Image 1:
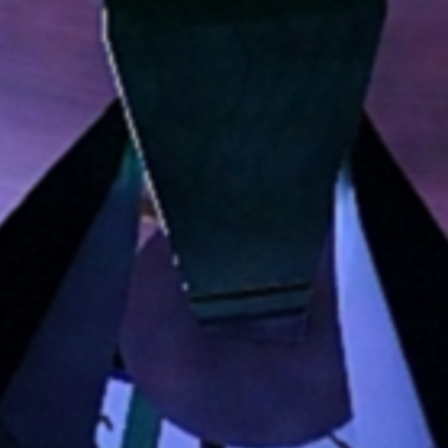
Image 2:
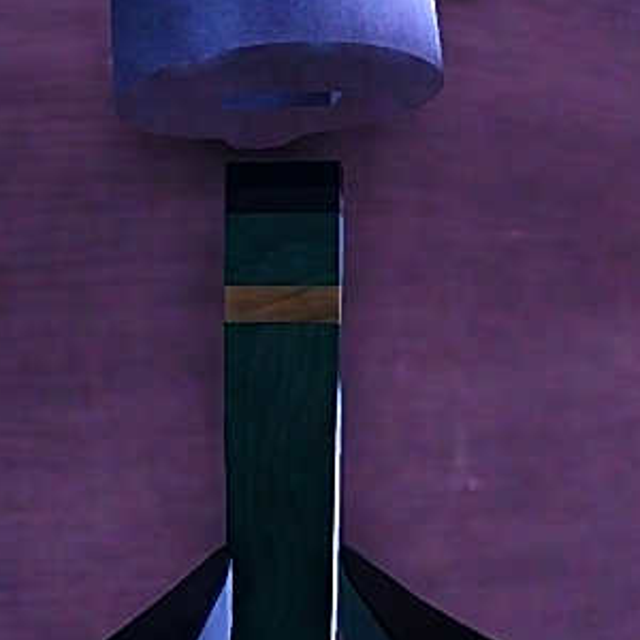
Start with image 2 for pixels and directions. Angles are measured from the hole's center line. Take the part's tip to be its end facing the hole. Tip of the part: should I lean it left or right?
Left.
